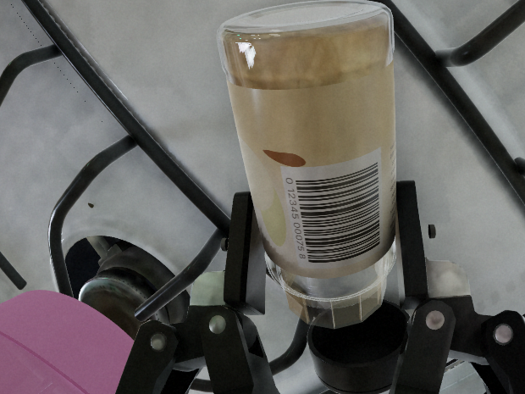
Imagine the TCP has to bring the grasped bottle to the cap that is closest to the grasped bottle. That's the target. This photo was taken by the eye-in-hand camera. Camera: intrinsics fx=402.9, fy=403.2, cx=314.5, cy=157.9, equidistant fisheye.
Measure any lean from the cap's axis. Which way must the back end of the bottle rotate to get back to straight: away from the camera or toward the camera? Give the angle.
Away from the camera, 12.5°

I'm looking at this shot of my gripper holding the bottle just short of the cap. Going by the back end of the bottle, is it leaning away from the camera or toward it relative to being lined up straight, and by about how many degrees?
Toward the camera, 12.5°

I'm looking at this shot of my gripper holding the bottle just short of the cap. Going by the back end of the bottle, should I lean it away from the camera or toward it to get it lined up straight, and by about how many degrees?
Away from the camera, 12.5°

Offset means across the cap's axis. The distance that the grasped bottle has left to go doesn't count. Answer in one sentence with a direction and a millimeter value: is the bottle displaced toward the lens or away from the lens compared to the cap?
It is displaced 1.7 mm toward the lens.

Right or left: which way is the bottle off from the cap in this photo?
It's off to the left.

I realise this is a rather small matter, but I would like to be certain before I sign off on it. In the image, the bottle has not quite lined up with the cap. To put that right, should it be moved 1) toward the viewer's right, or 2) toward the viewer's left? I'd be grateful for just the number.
1

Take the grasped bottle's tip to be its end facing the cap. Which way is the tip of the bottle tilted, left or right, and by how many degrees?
Left, 2.9 degrees
